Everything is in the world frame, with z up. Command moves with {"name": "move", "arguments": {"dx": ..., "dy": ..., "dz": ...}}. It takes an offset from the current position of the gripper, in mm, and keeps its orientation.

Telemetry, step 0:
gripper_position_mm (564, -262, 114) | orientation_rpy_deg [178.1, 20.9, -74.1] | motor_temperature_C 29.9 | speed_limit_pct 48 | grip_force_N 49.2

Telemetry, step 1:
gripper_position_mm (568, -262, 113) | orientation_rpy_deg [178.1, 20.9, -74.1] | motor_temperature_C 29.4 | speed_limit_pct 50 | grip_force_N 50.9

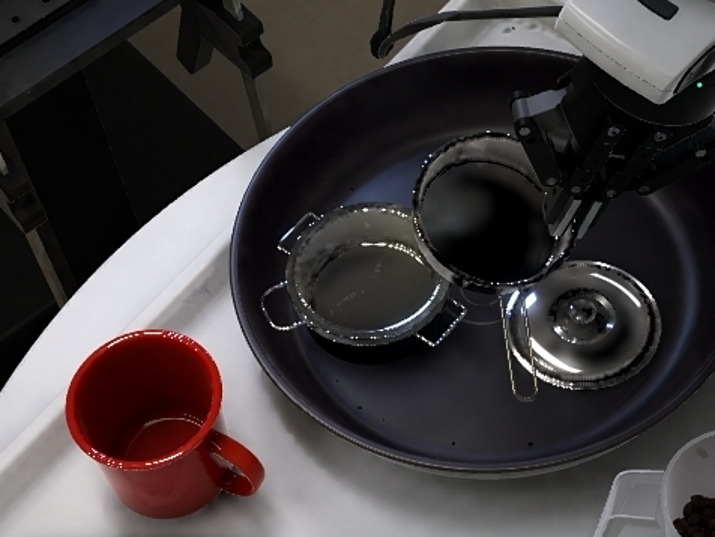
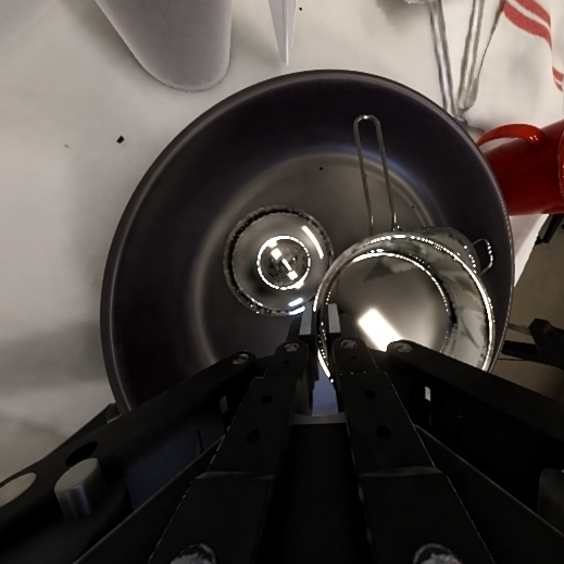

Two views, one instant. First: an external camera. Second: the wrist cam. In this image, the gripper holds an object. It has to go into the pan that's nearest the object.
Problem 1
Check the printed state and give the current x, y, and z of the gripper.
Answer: (568, -262, 113)
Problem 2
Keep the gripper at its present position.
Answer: {"name": "move", "arguments": {"dx": 0, "dy": 0, "dz": 0}}
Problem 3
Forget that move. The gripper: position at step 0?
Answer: (564, -262, 114)
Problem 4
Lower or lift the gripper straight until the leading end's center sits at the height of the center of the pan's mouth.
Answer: {"name": "move", "arguments": {"dx": 0, "dy": 0, "dz": -18}}
